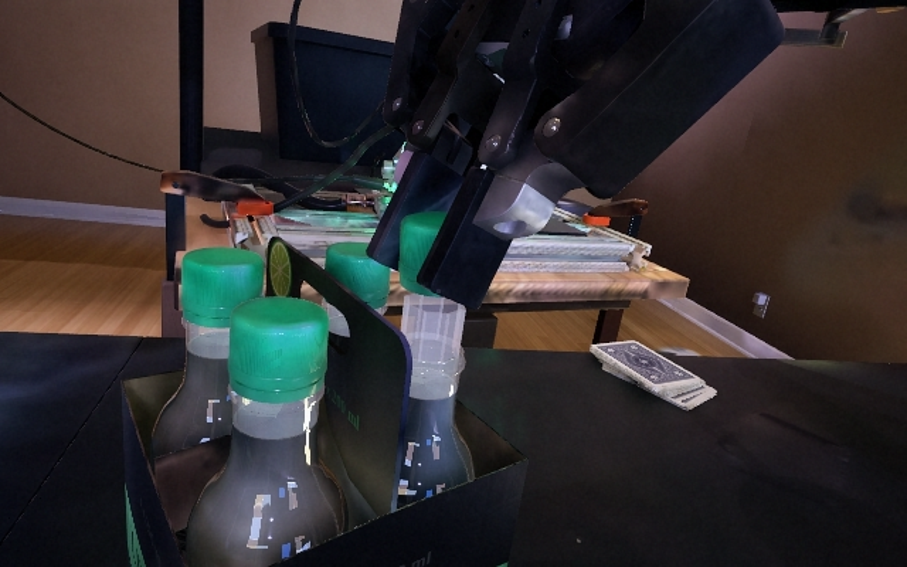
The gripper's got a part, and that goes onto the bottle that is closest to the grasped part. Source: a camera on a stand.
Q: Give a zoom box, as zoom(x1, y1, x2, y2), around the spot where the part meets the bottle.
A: zoom(340, 180, 490, 330)
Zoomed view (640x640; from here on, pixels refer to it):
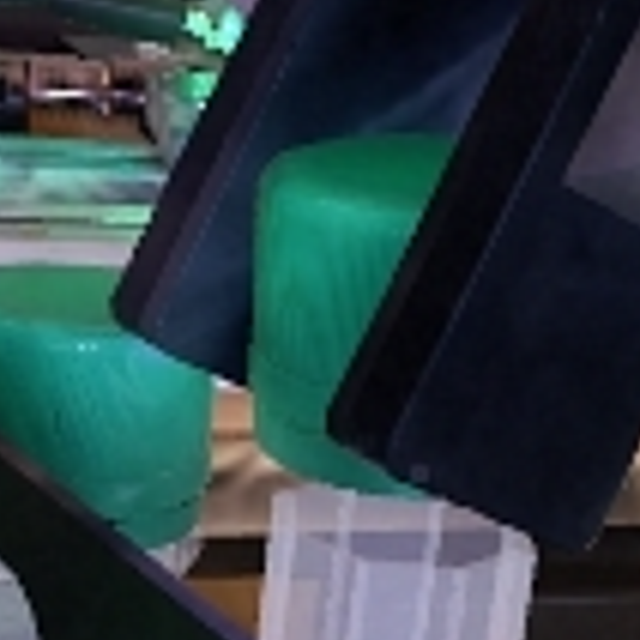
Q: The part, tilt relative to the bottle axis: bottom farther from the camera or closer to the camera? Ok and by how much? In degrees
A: 3 degrees farther
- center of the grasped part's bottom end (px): (420, 438)
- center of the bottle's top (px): (403, 522)
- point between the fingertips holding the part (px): (337, 438)
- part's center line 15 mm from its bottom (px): (430, 247)
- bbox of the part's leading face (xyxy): [253, 383, 587, 501]
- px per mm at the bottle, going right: 13.1
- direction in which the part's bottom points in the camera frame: [-0.06, 0.94, 0.35]
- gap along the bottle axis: 6.9 mm
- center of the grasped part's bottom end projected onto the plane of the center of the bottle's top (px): (409, 522)
